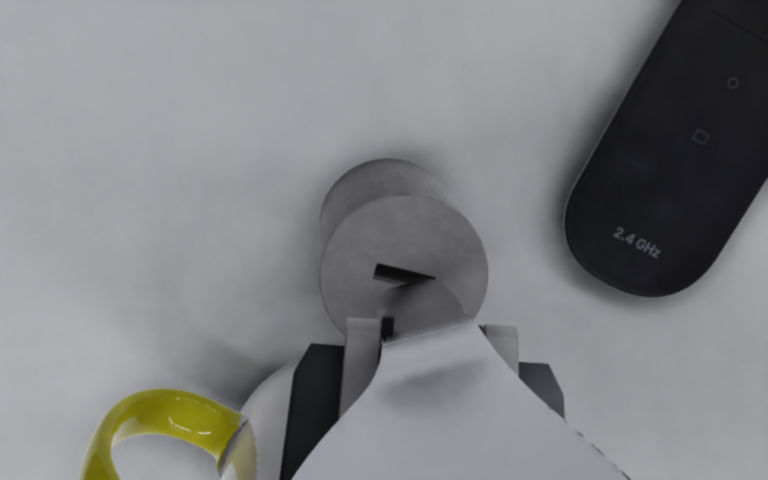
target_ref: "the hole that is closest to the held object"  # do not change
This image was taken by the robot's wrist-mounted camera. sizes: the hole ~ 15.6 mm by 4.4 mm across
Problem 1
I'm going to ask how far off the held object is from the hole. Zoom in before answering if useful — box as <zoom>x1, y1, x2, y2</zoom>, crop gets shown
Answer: <zoom>300, 220, 530, 450</zoom>
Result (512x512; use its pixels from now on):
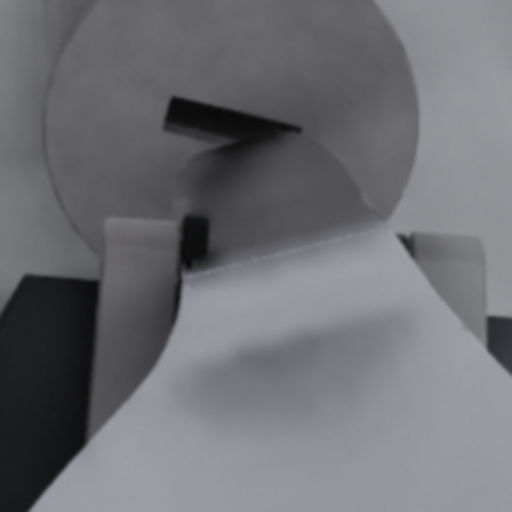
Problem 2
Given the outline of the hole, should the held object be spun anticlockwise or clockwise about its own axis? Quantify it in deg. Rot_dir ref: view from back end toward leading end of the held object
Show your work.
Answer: Across its leading end, its midline runs from [204, 165] to [280, 146]
Matched to the hole, that would run from [204, 146] to [280, 166]
So it's rolled about 29° anticlockwise
Final answer: clockwise, 29°
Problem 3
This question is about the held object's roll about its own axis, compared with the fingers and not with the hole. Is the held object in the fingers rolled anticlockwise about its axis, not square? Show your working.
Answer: Across its leading end, its midline runs from [204, 165] to [280, 146]
Square in the fingers, that would run from [203, 153] to [282, 159]
So it's rolled about 19° anticlockwise
Final answer: yes
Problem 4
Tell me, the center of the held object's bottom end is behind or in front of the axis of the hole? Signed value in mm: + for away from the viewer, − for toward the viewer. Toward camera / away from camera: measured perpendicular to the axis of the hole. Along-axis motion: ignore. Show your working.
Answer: Leading end at [242, 156], hole at [232, 129]
Gap along the axis ≈ 1.3 mm
Pushed straight in, it lands at [241, 152]
Its miss has a component of 25.4 px away from the viewer
Scale that way ≈ 8.35 px/mm
Offset = 25.4 / 8.35 = 3.0 mm
Final answer: 3.0
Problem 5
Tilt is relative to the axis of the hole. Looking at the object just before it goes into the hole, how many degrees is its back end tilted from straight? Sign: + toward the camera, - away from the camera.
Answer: +14°
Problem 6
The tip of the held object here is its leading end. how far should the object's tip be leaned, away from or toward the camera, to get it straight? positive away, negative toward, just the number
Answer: -14°
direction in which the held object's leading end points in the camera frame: [0.01, -0.01, 1.00]
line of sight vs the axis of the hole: 17°
